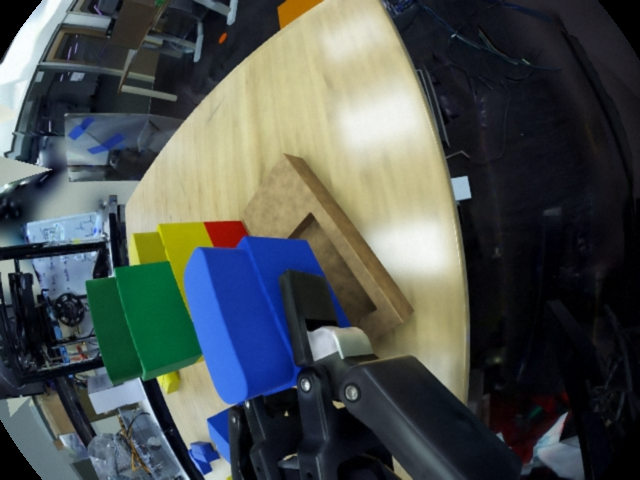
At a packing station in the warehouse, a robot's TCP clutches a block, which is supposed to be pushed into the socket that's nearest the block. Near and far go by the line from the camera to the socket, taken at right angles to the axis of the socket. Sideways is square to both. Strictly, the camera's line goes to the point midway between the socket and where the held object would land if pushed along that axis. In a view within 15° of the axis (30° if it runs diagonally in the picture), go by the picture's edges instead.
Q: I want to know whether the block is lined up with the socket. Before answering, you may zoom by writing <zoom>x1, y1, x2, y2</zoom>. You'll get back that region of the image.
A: <zoom>150, 100, 430, 380</zoom>
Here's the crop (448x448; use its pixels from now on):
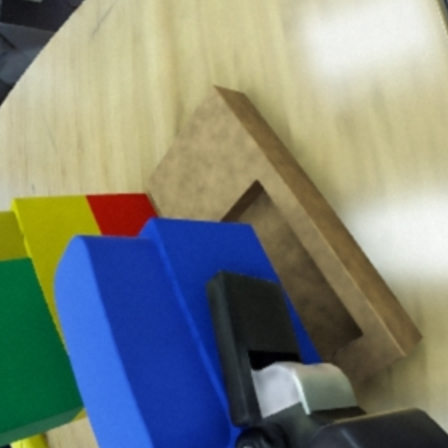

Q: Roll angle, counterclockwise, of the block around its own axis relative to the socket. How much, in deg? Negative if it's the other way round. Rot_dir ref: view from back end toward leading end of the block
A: -1

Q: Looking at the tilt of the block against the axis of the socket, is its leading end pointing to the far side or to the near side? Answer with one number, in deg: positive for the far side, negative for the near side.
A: -1

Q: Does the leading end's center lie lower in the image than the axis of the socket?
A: Yes

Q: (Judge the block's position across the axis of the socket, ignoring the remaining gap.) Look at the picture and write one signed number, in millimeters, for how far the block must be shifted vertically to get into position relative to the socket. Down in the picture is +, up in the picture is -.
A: -14 mm

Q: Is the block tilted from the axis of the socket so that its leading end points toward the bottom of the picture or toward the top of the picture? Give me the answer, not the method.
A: Down

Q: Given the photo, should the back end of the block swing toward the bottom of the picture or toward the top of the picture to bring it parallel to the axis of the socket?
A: Down
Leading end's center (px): (261, 331)
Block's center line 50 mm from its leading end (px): (122, 357)
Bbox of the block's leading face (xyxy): [200, 222, 343, 433]
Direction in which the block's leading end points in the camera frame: [0.65, 0.05, 0.76]
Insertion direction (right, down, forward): [0.59, -0.07, 0.80]
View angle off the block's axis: 43°
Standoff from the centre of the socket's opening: 15 mm
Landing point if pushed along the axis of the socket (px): (289, 318)
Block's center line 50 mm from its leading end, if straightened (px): (132, 384)
